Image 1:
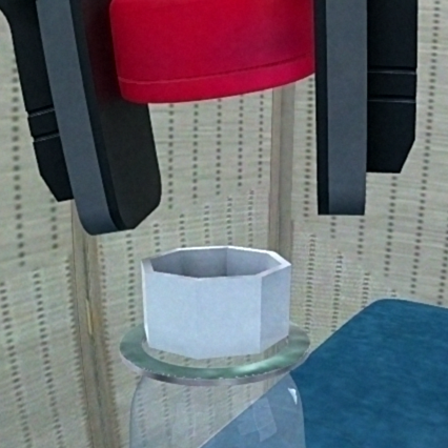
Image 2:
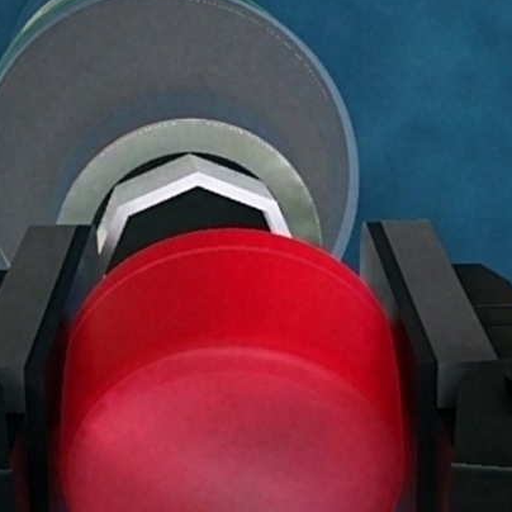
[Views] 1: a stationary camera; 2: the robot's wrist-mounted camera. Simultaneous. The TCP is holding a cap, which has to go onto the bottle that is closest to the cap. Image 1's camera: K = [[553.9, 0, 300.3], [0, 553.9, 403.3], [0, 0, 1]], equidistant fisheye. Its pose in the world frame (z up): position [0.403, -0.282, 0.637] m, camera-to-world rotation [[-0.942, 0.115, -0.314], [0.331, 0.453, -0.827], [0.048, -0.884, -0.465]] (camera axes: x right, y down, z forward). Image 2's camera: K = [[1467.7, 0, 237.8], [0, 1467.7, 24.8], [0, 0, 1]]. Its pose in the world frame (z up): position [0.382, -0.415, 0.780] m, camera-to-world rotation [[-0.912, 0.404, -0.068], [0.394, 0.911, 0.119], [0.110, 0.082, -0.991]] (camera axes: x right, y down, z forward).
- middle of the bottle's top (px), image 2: (198, 281)
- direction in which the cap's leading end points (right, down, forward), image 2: [-0.01, -0.42, 0.91]
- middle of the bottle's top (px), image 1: (214, 260)
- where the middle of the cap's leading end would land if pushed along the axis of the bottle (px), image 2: (202, 282)
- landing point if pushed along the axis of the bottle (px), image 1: (216, 261)
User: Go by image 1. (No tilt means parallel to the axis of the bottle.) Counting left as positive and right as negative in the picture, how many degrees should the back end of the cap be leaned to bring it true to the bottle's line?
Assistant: -9°
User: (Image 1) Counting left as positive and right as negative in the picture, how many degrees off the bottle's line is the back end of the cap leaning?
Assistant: 9°
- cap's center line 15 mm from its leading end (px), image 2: (232, 478)
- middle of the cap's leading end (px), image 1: (220, 74)
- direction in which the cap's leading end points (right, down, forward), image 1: [0.07, 0.68, 0.73]
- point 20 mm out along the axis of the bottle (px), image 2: (215, 332)
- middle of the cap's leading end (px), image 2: (230, 366)
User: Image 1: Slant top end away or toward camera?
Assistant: away
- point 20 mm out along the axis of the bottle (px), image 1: (215, 139)
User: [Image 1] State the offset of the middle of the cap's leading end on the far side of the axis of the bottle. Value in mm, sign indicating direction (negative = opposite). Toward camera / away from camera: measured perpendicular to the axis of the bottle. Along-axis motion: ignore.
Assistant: -0.2
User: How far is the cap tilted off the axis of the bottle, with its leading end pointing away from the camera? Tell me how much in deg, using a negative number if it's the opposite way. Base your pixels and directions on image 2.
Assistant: -18
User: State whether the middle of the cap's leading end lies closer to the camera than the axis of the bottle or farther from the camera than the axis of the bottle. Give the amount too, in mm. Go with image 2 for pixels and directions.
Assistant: farther, 0.3 mm
